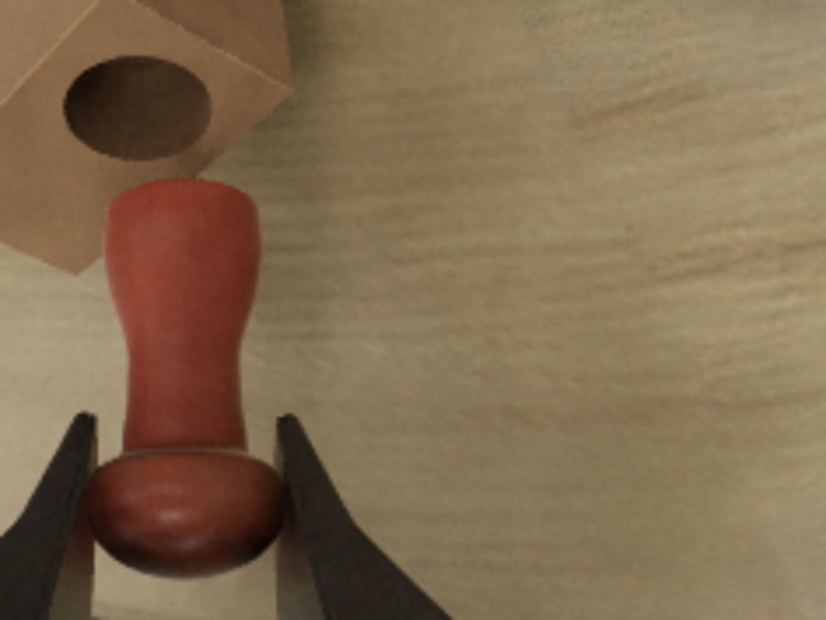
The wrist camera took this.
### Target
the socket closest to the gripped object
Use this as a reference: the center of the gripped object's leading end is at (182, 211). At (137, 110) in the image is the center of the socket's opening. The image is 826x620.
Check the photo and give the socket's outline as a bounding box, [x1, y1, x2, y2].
[63, 56, 212, 160]

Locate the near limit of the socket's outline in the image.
(136, 55)

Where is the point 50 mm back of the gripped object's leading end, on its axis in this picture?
(184, 526)

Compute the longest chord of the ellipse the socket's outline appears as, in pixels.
149 px

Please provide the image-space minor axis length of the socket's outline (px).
104 px

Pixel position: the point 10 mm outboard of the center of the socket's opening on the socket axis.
(137, 153)

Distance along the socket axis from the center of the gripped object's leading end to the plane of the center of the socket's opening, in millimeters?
22.2 mm

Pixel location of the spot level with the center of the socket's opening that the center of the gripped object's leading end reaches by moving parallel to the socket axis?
(180, 112)

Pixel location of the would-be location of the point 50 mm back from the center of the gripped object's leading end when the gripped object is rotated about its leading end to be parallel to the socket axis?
(190, 501)

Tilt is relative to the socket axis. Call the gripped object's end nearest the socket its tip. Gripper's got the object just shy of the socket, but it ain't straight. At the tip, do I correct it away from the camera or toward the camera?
Away

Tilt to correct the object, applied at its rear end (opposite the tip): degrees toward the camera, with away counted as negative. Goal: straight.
14°
